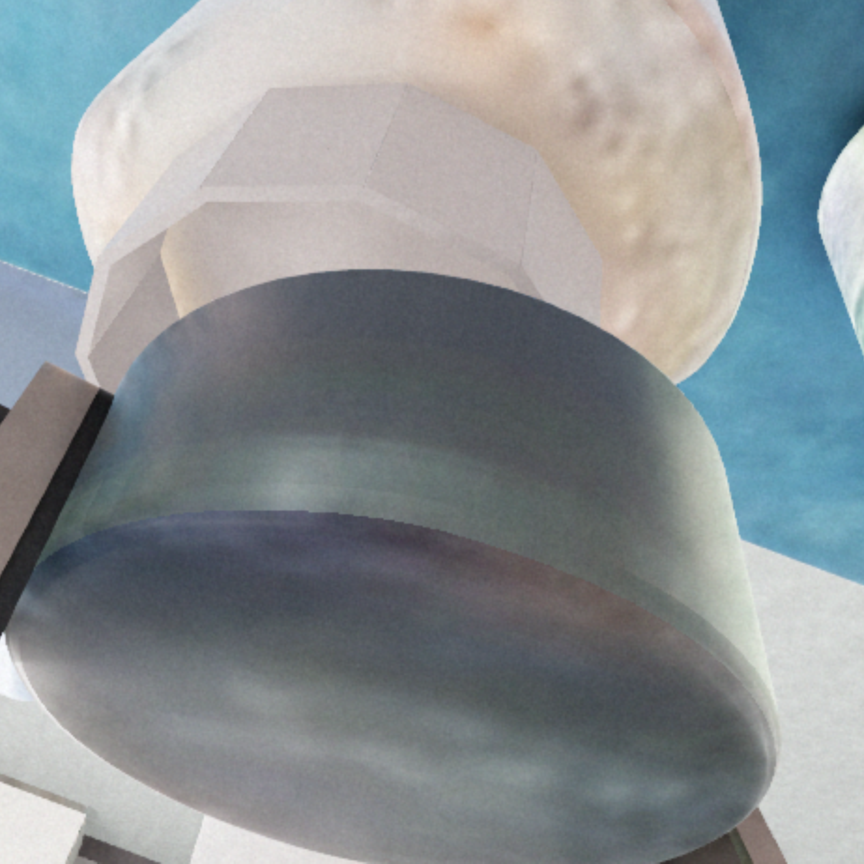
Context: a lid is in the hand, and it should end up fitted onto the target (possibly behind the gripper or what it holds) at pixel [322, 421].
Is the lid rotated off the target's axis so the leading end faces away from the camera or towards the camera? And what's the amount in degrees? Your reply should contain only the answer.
towards, 1°
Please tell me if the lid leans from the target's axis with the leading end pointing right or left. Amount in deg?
left, 4°
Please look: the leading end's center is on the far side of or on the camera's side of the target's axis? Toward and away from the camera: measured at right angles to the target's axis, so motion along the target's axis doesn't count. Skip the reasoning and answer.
far side
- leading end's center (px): (396, 515)
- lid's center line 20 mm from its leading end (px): (367, 699)
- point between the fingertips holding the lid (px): (345, 607)
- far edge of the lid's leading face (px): (344, 652)
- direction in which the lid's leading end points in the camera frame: [0.19, -0.71, 0.68]
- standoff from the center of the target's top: 6.0 mm
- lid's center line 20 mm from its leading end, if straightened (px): (353, 694)
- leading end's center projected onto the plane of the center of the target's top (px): (406, 472)
